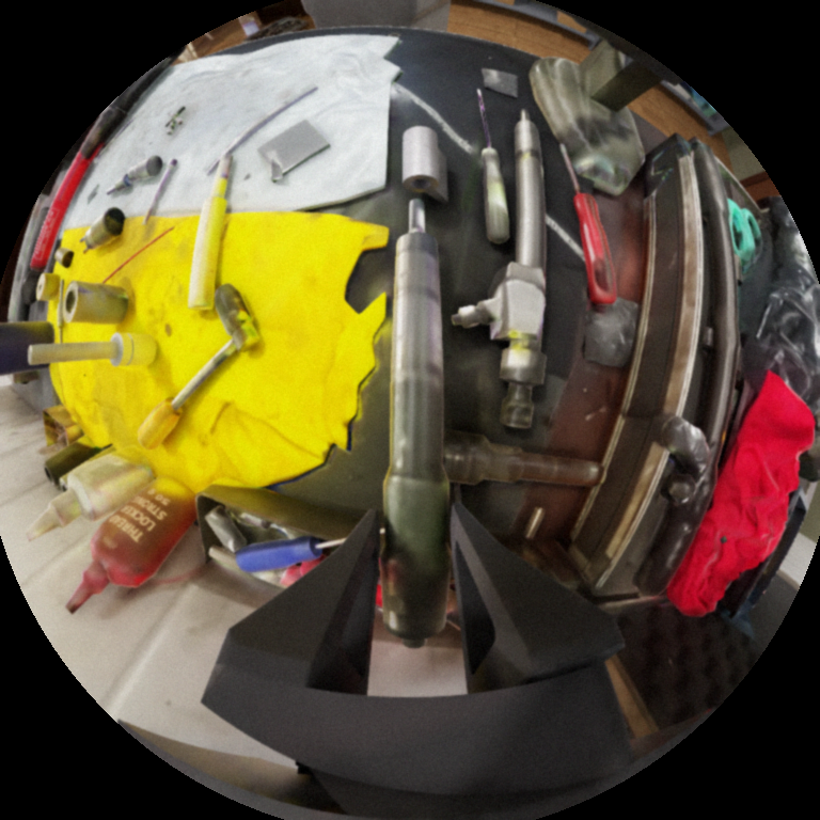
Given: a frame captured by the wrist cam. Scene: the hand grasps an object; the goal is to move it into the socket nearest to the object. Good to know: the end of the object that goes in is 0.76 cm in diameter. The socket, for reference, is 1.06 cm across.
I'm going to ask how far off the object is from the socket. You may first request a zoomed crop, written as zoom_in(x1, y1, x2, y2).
zoom_in(350, 140, 460, 250)
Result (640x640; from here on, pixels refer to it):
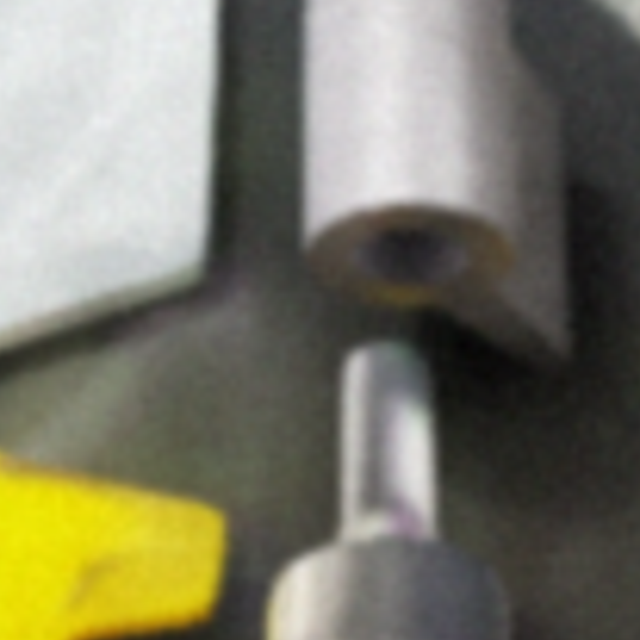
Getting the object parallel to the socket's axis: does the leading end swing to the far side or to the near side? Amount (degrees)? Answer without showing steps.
near side, 16°
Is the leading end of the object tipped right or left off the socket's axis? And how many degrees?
0°
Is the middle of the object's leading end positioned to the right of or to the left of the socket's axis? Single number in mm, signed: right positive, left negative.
-2.1
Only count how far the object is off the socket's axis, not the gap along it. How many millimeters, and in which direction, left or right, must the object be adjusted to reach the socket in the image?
2.1 mm, right
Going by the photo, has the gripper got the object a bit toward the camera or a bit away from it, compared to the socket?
A bit toward the camera, 3.0 mm.
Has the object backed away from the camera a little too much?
No
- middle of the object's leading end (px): (387, 365)
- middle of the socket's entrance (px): (410, 258)
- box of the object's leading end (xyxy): [346, 338, 428, 391]
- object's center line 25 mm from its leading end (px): (389, 574)
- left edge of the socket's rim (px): (350, 258)
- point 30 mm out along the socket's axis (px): (412, 533)
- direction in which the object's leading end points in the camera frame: [0.00, -1.00, 0.08]
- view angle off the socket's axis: 57°
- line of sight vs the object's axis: 45°
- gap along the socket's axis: 14.0 mm
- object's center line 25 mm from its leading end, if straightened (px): (387, 612)
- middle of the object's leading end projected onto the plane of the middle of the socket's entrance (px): (386, 241)
